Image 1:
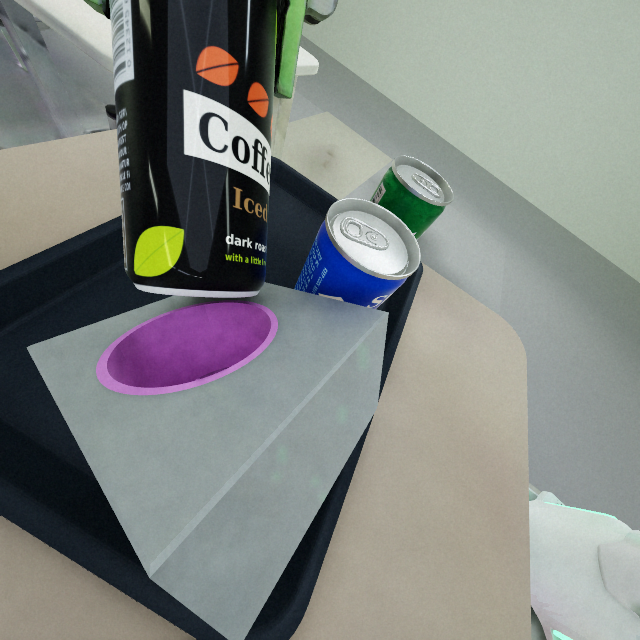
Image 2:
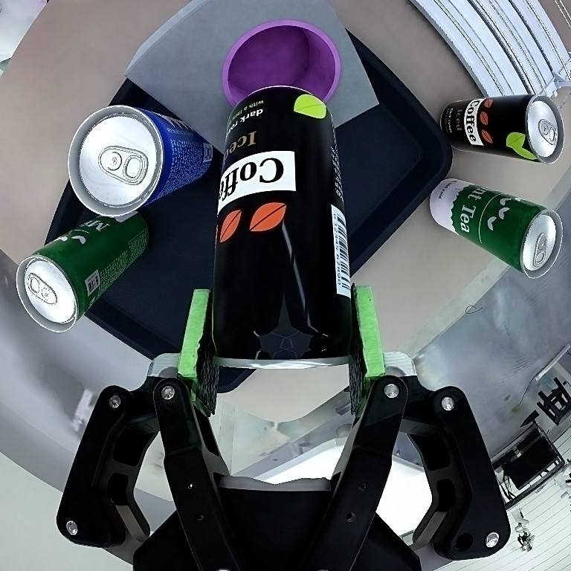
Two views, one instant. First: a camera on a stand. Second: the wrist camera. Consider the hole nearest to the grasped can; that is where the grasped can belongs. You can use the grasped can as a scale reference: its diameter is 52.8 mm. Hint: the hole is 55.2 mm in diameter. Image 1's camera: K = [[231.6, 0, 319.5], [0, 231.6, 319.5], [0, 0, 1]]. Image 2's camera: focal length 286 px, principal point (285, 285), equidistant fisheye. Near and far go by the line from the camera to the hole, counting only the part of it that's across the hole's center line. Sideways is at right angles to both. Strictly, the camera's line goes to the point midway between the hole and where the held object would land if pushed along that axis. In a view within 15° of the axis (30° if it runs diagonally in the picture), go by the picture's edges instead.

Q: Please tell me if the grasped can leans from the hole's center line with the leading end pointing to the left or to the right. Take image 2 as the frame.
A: Right
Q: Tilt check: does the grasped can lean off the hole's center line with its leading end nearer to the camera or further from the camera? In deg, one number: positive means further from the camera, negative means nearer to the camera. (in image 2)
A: -7
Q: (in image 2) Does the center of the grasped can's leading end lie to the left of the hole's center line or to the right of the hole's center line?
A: Left
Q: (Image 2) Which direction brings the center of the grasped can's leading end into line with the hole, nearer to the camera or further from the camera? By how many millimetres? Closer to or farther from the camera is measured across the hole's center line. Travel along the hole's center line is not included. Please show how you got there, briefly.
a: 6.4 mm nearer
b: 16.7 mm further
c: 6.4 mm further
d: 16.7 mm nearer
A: Image 2: leading end at (280, 118), hole at (283, 75)
Image 1: leading end at (203, 291), hole at (198, 333)
Let g be the gap along the axis, d the offset away from image 2's camera, and s the offset to the right in image 2
s ≈ -13.7 mm
In image 2 it looks 17.4 mm out along the axis: 0.44 g + 0.89 d + 0.09 s = 17.4
In image 1 it looks 17.0 mm out along the axis: 0.89 g + 0.44 d - 0.15 s = 17.0
Solving: g = 8.5 mm, d = 16.7 mm
Final answer: d
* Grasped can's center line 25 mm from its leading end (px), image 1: (203, 232)
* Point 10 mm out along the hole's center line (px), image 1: (189, 310)
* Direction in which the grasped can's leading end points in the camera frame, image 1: [-0.09, 0.98, 0.17]
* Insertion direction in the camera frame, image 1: [0.04, 0.87, 0.49]
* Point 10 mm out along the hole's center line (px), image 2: (289, 82)
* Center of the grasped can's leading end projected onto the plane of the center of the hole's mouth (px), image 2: (276, 111)
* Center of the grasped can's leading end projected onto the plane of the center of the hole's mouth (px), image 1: (208, 309)
